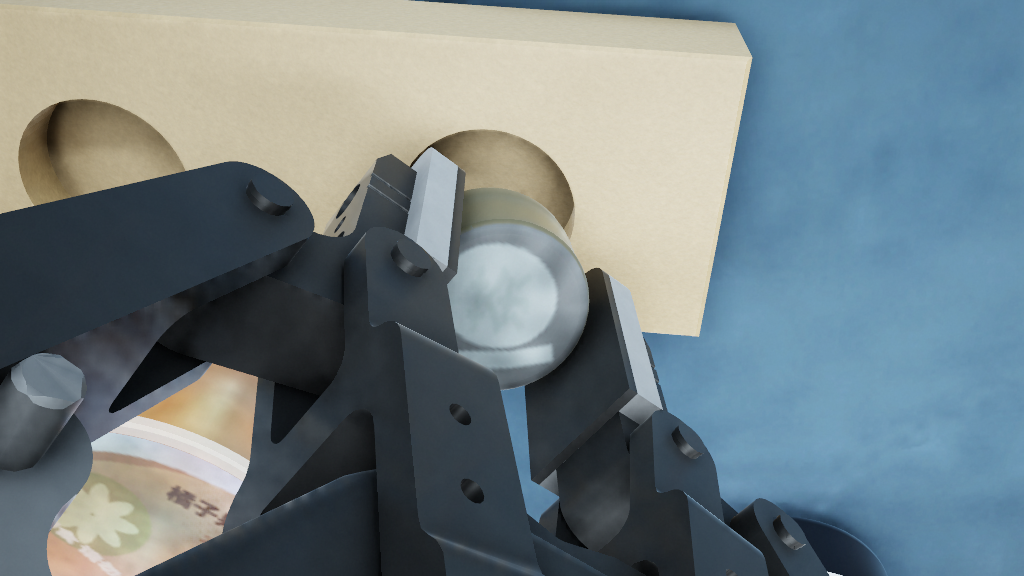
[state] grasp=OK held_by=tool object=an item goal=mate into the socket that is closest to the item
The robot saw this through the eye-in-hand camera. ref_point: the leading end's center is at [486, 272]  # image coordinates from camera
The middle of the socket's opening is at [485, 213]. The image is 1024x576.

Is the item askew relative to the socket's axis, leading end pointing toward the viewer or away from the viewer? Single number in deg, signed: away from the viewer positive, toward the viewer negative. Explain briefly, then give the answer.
Leading end at [486, 272]
10 mm back along its center line: [494, 292]
If it were straight, that would be at [479, 302]
The difference has a component of 11.0 px toward the viewer
At about 5.1 px/mm, that's 11.0 / 5.1 = 2.2 mm
Its tail end leans asin(2.2 / 10) = 13° that way, so its leading end points away from the viewer
Answer: 13
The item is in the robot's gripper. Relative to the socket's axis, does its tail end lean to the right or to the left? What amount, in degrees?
Right, 11 deg
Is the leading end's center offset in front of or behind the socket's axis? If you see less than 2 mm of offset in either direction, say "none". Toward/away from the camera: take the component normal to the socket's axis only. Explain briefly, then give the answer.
Leading end at [486, 272], socket at [485, 213]
Gap along the axis ≈ 21.7 mm
Pushed straight in, it lands at [497, 216]
Its miss has a component of 0.6 px away from the viewer
Scale that way ≈ 4.55 px/mm
Offset = 0.6 / 4.55 = 0.1 mm
Answer: none
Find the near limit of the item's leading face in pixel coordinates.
[500, 187]
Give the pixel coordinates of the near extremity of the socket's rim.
[503, 131]
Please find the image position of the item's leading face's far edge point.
[472, 351]
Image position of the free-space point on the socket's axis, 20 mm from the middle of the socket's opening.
[474, 263]
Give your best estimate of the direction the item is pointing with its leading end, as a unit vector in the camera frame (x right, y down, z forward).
[-0.16, -0.36, 0.92]
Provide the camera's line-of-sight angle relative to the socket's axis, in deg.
27 deg
